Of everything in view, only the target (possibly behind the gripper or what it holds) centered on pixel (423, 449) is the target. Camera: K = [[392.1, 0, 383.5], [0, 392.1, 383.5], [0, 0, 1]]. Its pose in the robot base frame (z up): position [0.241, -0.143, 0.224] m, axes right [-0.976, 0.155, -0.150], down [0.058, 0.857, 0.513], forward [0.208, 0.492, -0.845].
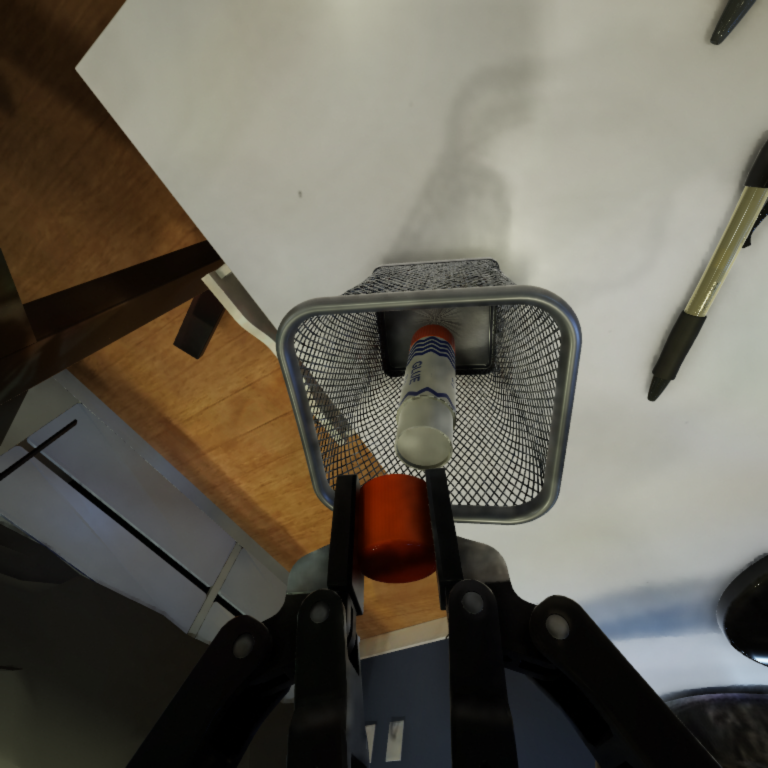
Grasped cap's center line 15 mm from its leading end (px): (397, 536)

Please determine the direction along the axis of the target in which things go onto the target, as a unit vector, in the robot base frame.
[0.00, 0.00, -1.00]
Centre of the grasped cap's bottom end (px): (395, 497)

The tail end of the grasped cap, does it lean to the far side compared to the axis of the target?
Yes

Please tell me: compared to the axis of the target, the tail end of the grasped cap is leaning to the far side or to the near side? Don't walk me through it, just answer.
Far side
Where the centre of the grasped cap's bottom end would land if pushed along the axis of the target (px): (402, 451)

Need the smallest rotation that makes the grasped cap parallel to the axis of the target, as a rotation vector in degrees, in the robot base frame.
[10, 8, 0]
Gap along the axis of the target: 24 mm

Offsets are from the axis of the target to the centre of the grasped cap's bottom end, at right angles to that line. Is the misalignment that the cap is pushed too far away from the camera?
Yes
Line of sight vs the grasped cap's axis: 56°

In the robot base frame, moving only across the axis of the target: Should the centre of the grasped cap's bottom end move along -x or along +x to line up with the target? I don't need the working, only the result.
-x
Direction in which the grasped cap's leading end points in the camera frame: [-0.02, -0.64, 0.77]
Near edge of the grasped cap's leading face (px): (398, 473)

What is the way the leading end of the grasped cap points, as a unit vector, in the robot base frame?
[0.14, -0.17, -0.98]
